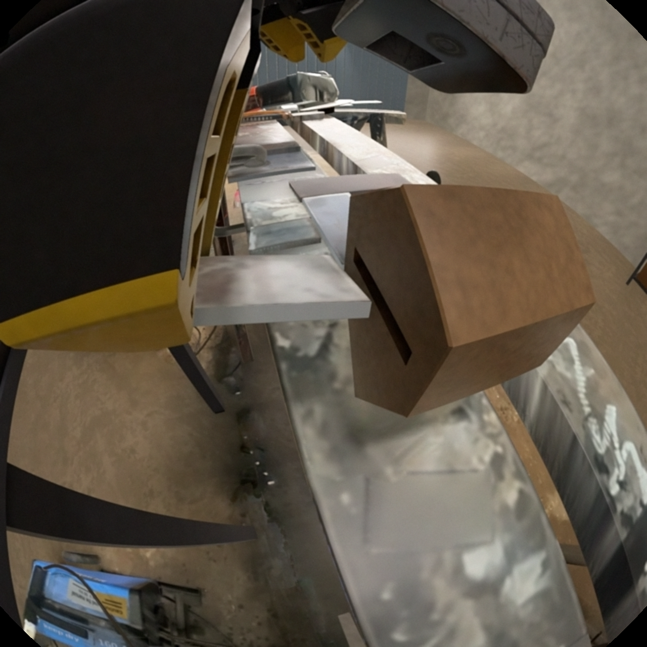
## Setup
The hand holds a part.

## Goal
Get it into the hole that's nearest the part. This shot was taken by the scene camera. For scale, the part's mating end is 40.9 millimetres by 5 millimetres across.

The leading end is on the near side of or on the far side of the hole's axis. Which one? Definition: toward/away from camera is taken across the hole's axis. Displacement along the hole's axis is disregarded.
Far side
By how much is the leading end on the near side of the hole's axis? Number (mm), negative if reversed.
-11.6
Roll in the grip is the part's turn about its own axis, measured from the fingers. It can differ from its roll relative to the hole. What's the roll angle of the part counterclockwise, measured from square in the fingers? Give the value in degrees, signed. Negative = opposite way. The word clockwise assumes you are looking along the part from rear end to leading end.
6.7
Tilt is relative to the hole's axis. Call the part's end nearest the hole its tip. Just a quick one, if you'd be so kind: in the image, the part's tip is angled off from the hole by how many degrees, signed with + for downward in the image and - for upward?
+8.2°
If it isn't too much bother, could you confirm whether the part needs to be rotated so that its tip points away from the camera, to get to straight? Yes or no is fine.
No
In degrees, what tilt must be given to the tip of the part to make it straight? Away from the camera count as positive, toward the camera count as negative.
-5.2°
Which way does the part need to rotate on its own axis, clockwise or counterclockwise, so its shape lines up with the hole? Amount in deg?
20.0 degrees clockwise
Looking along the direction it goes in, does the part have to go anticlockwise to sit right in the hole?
No
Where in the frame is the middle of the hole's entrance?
(378, 298)
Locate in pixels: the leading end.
(347, 280)
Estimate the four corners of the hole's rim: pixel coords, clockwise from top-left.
(354, 246), (412, 352), (405, 366), (353, 261)
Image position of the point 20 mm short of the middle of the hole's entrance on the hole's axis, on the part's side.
(308, 310)
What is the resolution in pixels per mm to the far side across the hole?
1.3
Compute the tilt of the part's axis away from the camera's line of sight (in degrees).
69.4
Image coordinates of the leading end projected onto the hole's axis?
(362, 301)
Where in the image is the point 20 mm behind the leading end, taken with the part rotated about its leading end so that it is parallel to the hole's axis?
(284, 291)
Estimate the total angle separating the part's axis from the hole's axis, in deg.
9.7
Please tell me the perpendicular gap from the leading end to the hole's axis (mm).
13.4
